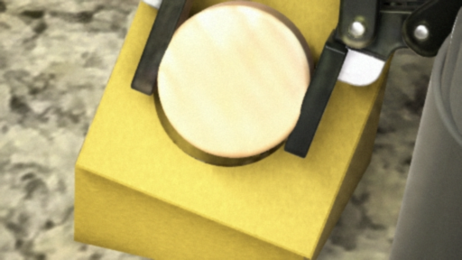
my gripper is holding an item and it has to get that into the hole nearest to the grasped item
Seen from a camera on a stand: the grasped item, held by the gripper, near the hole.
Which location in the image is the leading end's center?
(240, 74)
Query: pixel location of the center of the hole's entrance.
(229, 90)
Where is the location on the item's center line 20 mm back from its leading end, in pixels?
(234, 81)
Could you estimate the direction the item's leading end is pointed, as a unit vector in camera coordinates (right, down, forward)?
[0.10, -0.13, 0.99]
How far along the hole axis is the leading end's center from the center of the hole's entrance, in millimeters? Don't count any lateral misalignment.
Hard to tell when looking along the axis: about 0 to 23 mm. A look from the side would help.
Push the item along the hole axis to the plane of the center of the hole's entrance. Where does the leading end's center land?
(238, 74)
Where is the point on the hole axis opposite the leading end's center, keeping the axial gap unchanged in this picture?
(231, 91)
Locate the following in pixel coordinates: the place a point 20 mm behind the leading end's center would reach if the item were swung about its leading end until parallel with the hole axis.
(246, 75)
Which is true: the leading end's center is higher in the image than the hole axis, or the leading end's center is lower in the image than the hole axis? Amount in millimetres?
higher, 5.2 mm
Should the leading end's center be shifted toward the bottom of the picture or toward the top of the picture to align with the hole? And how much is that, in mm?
down, 5.2 mm
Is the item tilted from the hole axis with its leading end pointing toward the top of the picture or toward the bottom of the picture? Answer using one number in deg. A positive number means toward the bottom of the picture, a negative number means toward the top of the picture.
-5
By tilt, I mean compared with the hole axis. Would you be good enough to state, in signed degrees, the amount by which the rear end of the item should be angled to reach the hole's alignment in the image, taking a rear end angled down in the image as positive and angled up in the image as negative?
-5°
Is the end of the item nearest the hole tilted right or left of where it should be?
right
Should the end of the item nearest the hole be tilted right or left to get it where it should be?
left
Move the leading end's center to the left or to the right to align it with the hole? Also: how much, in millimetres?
left, 2.8 mm
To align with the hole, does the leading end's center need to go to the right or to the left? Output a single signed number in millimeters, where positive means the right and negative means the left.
-2.8
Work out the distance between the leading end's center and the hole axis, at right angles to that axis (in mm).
5.9 mm
